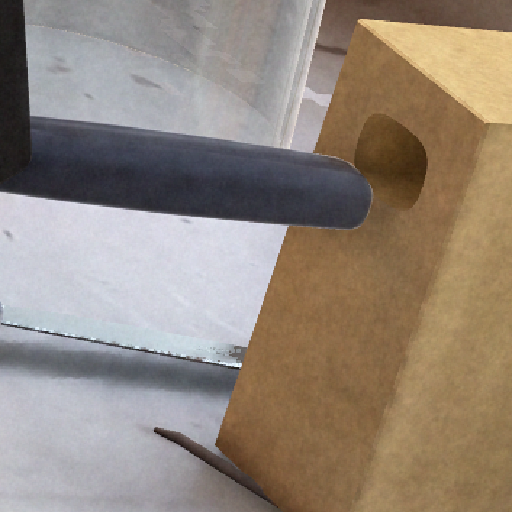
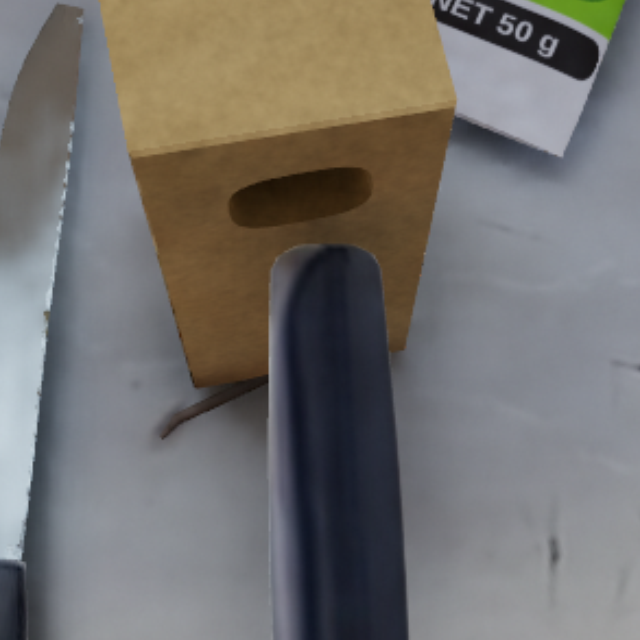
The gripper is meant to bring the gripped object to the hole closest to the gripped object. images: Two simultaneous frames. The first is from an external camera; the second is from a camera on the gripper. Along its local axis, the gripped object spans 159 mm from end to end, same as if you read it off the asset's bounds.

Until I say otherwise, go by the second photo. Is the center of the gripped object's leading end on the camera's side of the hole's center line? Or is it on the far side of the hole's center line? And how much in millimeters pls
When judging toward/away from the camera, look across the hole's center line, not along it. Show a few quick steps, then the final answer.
The second photo: leading end at (325, 248), hole at (301, 198)
The first photo: leading end at (363, 195), hole at (390, 161)
Let g be the gap along the axis, d the offset away from the second photo's camera, and s the offset to the right in the second photo
s ≈ 1.3 mm
In the second photo it looks 5.8 mm out along the axis: 0.88 g + 0.47 d = 5.8
In the first photo it looks 4.8 mm across the axis (down is positive): 0.95 d + 0.31 s = 4.8
Solving: g = 4.1 mm, d = 4.6 mm
Answer: far side, 4.6 mm

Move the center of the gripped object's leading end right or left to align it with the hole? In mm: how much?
left, 1.3 mm

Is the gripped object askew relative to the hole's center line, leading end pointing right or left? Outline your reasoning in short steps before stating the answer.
Leading end at (325, 248)
30 mm back along its center line: (335, 509)
If it were straight, that would be at (383, 502)
The difference has a component of 49.3 px left
At about 9.46 px/mm, that's 49.3 / 9.46 = 5.2 mm
Its back end leans asin(5.2 / 30) = 10° that way, so its leading end points right
Answer: right
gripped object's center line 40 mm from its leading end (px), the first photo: (93, 165)
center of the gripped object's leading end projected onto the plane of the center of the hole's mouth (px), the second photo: (317, 215)
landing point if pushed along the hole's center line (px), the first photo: (387, 197)

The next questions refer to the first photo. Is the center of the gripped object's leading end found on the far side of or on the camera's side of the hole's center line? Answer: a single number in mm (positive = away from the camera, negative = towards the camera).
0.2

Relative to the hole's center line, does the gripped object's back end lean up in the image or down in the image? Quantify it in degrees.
up, 3°

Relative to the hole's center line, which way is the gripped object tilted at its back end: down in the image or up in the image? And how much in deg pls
up, 3°
